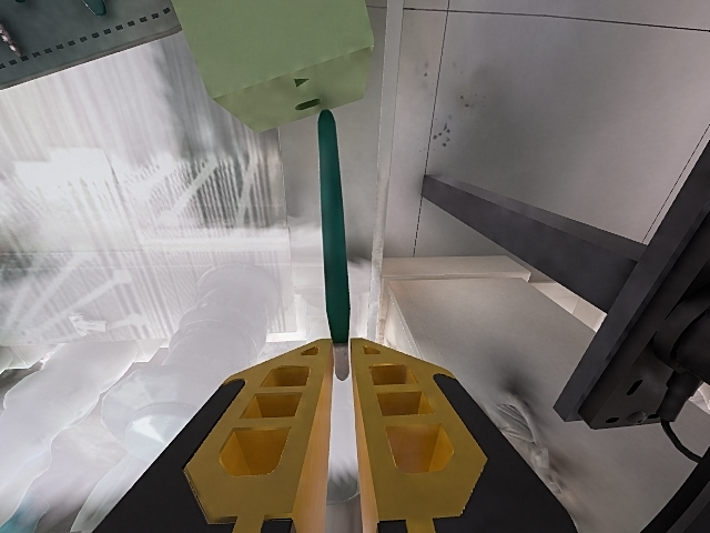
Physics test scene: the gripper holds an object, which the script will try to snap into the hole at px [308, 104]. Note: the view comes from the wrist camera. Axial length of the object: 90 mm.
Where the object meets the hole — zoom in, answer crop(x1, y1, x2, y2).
crop(250, 70, 410, 230)
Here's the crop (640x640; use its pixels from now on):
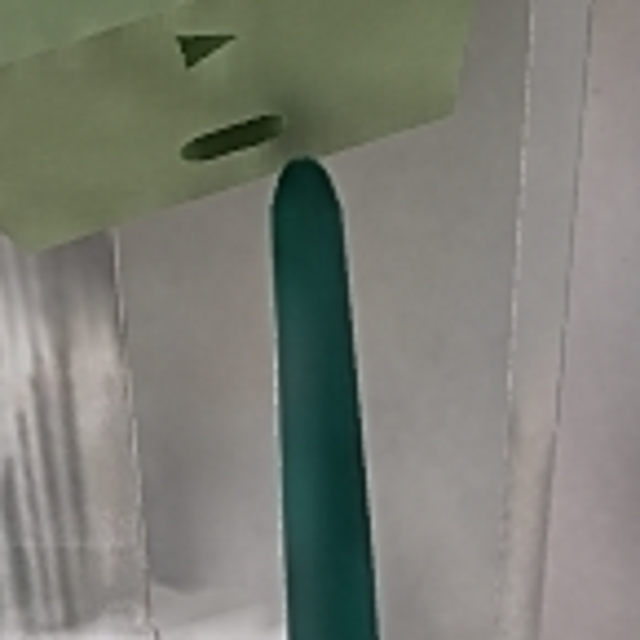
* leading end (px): (303, 162)
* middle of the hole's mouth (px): (234, 138)
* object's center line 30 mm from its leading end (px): (330, 582)
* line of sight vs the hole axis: 71°
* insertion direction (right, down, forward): [-0.29, -0.92, -0.25]
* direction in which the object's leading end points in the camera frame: [-0.05, -0.97, -0.24]
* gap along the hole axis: 1.7 mm
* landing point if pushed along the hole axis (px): (295, 137)
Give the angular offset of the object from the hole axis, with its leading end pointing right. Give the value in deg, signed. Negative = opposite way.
14
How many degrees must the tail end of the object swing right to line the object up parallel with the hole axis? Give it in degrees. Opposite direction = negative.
14
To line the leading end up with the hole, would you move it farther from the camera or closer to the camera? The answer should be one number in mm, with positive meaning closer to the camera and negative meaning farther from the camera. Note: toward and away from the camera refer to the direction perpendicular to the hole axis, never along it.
3.4
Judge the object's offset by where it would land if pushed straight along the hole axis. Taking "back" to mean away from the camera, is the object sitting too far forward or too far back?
too far back
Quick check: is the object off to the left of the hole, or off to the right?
It's off to the right.
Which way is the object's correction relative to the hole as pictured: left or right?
Left
